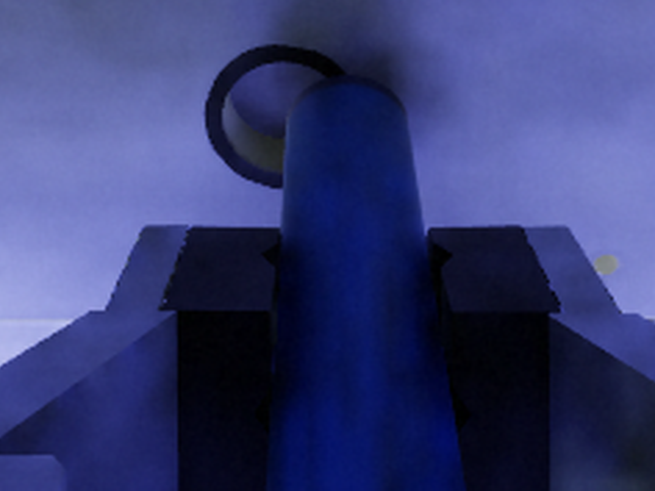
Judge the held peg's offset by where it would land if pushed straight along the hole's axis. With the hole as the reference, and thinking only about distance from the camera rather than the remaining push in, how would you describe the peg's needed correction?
Further from the camera
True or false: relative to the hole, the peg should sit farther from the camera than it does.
True
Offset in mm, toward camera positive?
1.2 mm
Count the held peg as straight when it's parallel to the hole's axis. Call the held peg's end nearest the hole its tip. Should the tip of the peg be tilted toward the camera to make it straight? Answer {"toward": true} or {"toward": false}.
{"toward": false}
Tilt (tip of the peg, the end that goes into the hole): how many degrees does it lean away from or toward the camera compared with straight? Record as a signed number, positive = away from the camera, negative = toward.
-7°
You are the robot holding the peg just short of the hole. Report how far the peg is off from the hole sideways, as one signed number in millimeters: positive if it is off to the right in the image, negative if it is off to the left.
+8.5 mm
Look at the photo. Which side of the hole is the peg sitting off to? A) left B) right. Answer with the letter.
B
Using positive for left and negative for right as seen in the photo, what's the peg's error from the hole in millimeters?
-8.5 mm
